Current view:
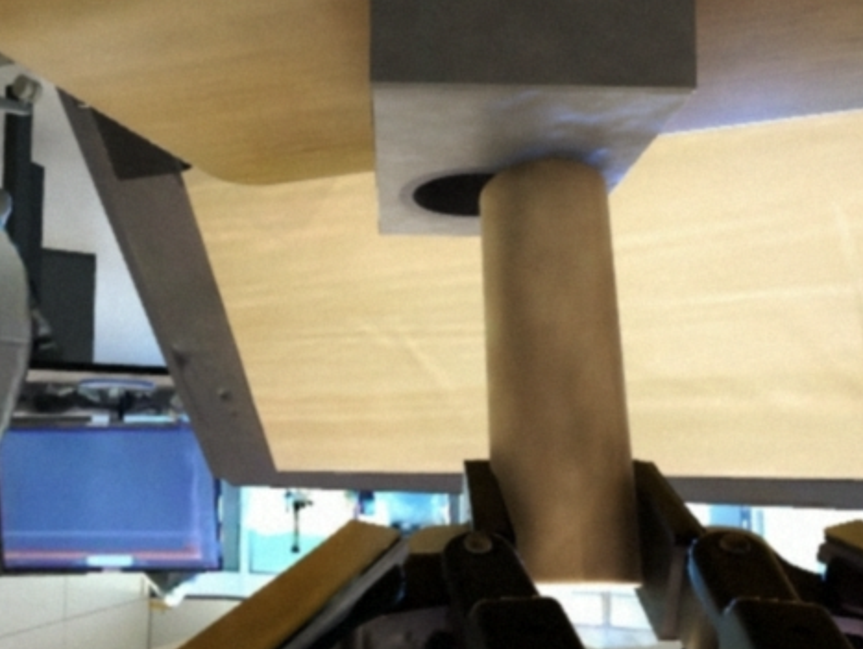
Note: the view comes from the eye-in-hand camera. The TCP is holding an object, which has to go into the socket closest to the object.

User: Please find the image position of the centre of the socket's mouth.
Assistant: (474, 196)

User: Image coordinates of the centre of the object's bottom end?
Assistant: (542, 194)

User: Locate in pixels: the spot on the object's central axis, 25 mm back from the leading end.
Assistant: (548, 292)

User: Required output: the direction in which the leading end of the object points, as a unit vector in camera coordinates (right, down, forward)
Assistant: [-0.01, -0.96, 0.28]

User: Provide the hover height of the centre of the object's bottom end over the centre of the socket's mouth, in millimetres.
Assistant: 3.3 mm

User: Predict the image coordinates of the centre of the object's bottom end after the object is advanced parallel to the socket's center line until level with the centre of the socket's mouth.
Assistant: (542, 180)

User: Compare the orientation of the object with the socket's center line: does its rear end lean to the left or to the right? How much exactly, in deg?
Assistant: right, 2°

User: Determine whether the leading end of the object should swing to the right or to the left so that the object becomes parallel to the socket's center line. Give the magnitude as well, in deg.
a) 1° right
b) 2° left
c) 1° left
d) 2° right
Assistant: d

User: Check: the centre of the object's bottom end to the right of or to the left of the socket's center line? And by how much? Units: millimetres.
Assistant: right, 16.2 mm

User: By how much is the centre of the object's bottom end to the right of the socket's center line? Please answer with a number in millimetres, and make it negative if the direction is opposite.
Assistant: 16.2

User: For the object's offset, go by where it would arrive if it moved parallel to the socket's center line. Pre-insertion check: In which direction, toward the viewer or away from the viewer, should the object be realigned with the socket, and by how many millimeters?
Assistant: Away from the viewer, 8.8 mm

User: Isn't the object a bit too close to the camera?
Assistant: Yes

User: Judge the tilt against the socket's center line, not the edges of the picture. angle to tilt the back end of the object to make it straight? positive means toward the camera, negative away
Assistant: -13°

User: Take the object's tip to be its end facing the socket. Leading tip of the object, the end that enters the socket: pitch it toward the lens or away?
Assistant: Toward the lens
